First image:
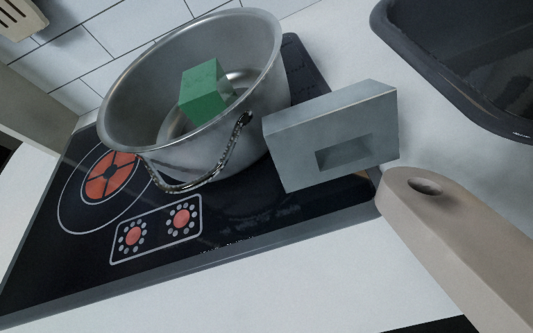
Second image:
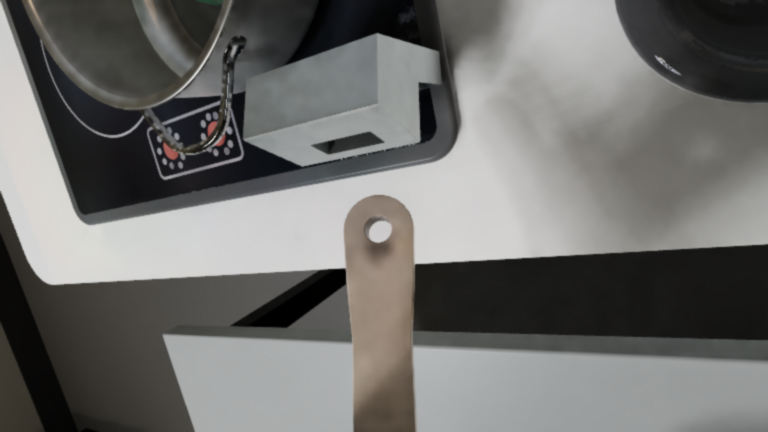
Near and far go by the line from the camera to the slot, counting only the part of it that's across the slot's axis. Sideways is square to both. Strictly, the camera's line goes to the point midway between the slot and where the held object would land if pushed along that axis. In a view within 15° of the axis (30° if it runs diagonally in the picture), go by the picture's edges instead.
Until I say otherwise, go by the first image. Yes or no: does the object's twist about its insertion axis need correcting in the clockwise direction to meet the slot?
No

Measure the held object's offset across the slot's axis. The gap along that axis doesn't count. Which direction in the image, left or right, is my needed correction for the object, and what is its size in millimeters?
Left, 7.0 mm

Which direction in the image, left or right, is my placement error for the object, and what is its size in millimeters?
Right, 7.0 mm

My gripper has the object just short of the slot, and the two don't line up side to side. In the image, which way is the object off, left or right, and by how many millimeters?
Right, 7.0 mm
